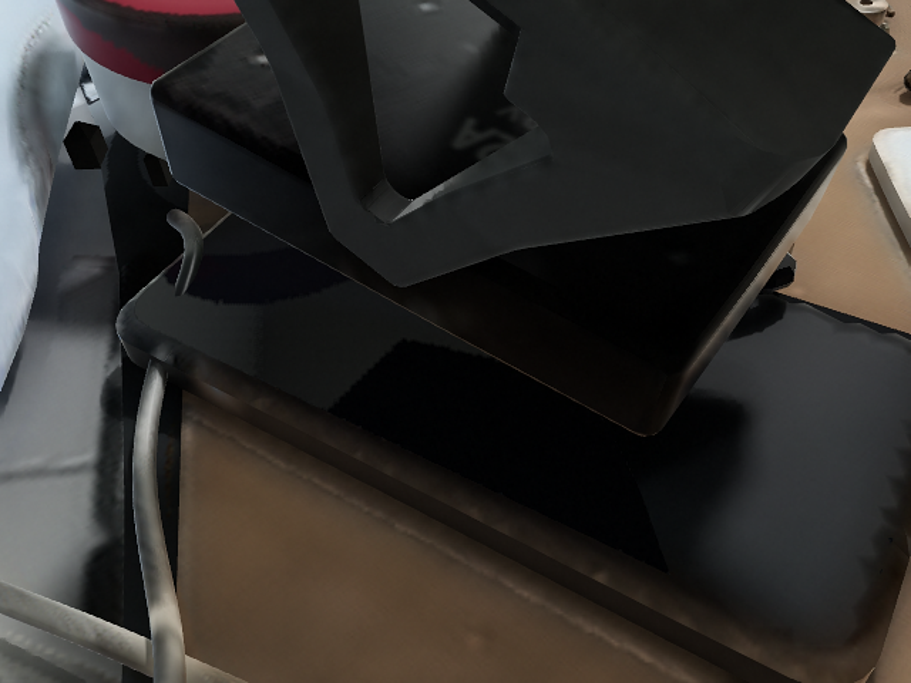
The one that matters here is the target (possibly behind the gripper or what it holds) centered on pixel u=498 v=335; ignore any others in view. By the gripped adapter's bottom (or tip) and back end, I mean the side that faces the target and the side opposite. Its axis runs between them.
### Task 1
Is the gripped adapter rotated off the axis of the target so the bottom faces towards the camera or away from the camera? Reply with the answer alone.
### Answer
away
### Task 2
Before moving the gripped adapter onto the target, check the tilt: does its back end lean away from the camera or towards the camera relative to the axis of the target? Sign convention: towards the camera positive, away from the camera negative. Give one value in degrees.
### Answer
7.2
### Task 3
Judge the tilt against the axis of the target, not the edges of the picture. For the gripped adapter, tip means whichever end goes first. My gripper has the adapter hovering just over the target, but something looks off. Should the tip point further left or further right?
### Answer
Further right.
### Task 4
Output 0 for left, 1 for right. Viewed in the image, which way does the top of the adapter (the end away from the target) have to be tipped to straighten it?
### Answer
0
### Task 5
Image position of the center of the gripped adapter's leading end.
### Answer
[491, 201]
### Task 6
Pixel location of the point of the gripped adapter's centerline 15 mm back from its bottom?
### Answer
[498, 133]
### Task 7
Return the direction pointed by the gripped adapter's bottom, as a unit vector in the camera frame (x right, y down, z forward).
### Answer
[-0.05, 0.61, 0.79]
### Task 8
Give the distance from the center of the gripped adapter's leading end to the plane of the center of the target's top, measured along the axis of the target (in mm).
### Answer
33
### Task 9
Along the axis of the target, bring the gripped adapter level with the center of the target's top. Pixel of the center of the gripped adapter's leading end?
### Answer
[497, 336]
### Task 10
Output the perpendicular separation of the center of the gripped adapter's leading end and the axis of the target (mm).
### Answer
1
